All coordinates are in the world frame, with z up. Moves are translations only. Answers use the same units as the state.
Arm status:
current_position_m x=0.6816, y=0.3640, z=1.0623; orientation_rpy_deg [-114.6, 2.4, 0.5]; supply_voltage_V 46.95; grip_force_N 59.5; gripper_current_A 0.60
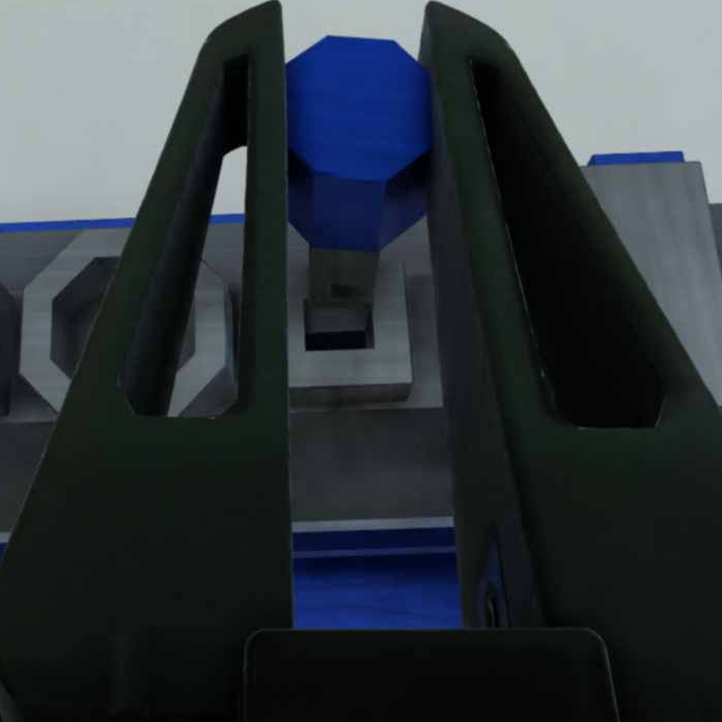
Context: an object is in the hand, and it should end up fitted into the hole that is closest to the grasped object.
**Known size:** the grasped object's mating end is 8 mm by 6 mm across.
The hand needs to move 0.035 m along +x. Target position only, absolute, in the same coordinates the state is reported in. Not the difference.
x=0.7166, y=0.3640, z=1.0623
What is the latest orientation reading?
[-114.6, 2.4, 0.5]
